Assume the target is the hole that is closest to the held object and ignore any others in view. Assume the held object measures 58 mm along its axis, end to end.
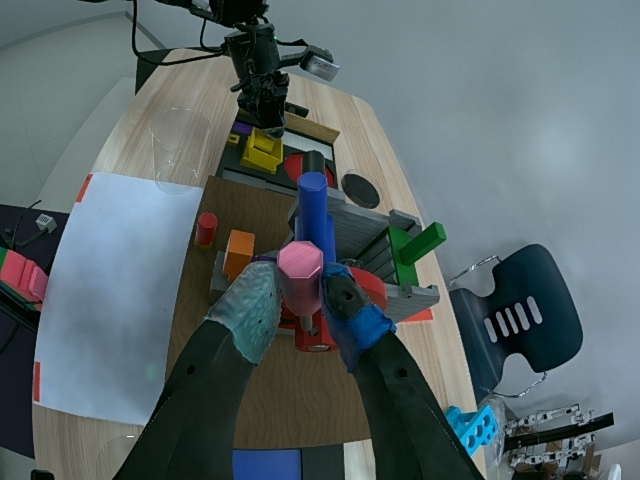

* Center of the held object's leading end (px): (306, 327)
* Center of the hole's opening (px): (312, 330)
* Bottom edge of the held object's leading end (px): (306, 331)
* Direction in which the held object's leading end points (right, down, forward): [-0.01, 0.59, 0.81]
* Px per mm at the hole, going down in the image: 2.0
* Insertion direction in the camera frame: [0.20, 0.54, 0.82]
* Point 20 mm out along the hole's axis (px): (301, 318)
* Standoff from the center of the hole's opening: 12.2 mm
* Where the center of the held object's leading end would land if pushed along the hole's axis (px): (312, 333)
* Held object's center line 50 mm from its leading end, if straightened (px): (264, 280)

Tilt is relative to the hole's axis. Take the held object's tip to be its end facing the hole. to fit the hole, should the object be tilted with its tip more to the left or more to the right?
right

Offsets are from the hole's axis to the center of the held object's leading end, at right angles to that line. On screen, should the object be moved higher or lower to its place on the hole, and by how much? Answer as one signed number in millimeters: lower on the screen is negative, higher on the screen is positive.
+1.5 mm

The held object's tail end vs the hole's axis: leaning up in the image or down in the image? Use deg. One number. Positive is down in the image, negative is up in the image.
-2

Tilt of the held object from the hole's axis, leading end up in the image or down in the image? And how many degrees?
Down, 2 degrees
